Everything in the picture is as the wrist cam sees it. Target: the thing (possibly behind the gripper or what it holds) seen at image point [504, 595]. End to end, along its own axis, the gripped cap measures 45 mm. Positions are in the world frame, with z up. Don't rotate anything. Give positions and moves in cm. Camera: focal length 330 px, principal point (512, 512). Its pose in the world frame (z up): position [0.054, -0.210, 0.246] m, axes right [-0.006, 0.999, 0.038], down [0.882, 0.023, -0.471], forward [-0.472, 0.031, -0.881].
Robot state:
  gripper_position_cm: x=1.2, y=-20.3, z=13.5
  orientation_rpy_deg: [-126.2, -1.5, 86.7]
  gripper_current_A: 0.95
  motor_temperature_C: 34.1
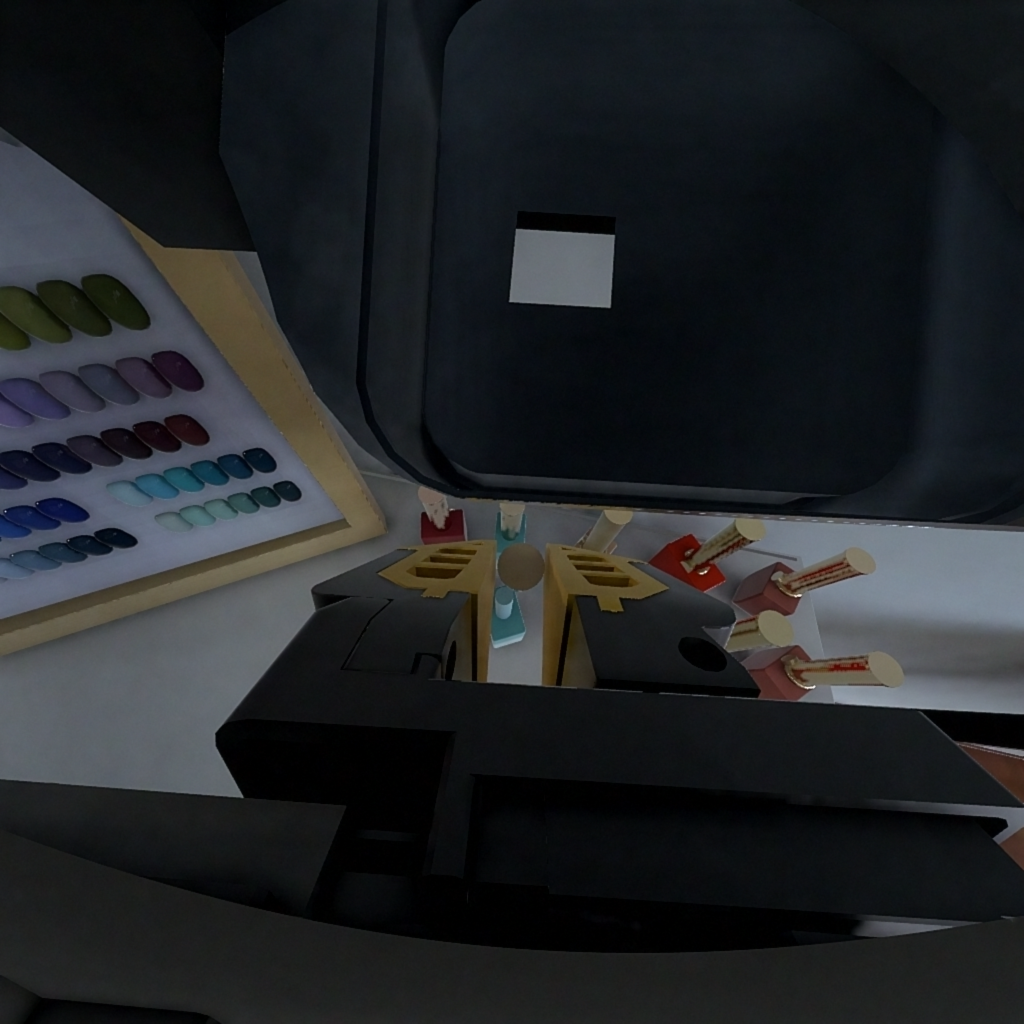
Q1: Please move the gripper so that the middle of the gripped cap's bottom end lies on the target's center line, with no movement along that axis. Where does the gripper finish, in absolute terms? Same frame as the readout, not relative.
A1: x=1.4, y=-20.8, z=13.5
